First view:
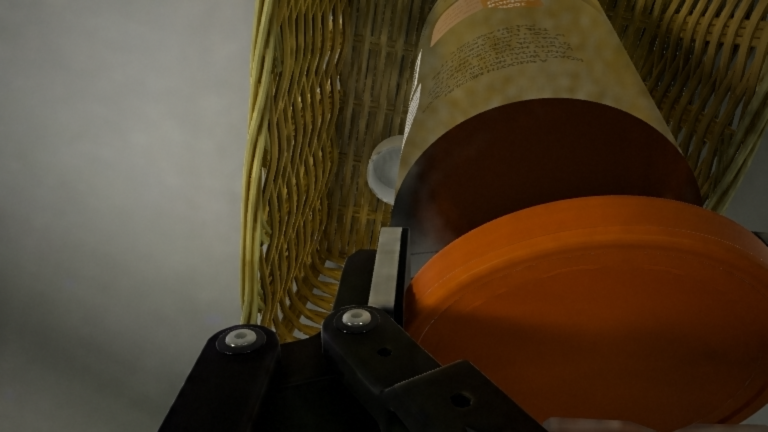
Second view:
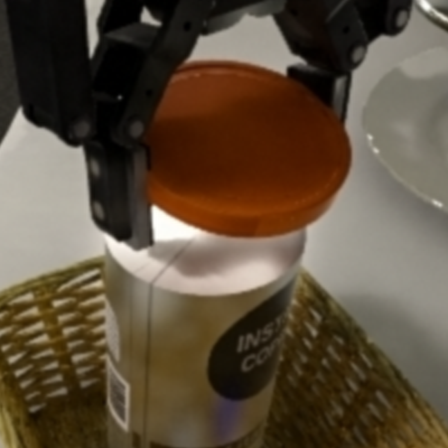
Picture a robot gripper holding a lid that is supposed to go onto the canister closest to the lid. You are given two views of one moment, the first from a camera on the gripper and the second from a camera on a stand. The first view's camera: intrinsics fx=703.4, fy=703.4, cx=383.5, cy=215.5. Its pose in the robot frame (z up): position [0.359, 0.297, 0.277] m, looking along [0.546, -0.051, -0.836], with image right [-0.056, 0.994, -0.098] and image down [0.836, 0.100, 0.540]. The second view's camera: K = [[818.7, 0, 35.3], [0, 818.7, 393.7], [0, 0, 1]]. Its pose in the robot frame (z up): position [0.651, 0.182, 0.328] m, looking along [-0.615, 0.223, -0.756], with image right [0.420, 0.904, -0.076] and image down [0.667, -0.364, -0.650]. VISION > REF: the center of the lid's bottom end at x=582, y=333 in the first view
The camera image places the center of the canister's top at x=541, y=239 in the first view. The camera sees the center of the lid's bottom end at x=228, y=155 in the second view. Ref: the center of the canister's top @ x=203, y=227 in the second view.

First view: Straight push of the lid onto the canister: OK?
No. Tilt the lid's rear end 12 deg to the near side, pivoting on its leading end. Move the lid 5 mm left and 4 mm to the near side. Then push it straight on.
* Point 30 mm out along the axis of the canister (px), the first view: x=555, y=324
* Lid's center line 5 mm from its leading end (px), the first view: x=586, y=353
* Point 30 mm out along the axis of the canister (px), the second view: x=210, y=156
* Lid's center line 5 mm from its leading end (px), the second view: x=232, y=143
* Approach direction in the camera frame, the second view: [0.08, 0.65, 0.76]
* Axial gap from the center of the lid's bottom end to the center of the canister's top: 29 mm
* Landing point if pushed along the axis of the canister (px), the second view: x=220, y=225
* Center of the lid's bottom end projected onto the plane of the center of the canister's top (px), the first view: x=565, y=249
